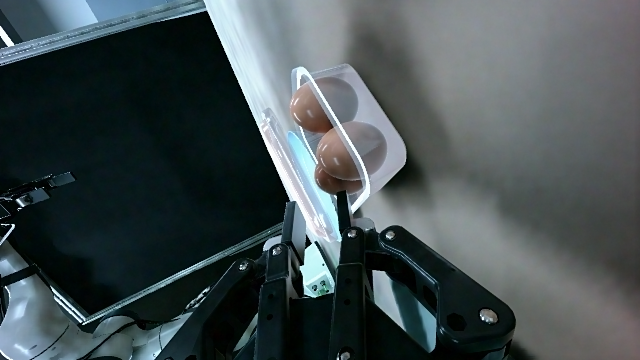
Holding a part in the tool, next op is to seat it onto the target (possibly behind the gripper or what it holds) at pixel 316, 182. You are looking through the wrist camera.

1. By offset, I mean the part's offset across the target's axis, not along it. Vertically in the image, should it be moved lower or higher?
Lower
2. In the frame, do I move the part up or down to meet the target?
down
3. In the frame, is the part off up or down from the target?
up
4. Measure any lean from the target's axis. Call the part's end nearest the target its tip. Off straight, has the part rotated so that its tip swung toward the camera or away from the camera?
Toward the camera
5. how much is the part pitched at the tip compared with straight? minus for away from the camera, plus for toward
+3°
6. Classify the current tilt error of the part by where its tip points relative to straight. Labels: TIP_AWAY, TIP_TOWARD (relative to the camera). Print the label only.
TIP_TOWARD
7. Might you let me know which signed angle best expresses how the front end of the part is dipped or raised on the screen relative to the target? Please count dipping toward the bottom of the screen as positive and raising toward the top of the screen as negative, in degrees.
-3°
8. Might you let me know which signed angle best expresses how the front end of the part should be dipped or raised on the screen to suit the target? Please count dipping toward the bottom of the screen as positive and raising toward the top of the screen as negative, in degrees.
+3°
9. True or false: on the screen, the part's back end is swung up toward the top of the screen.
False
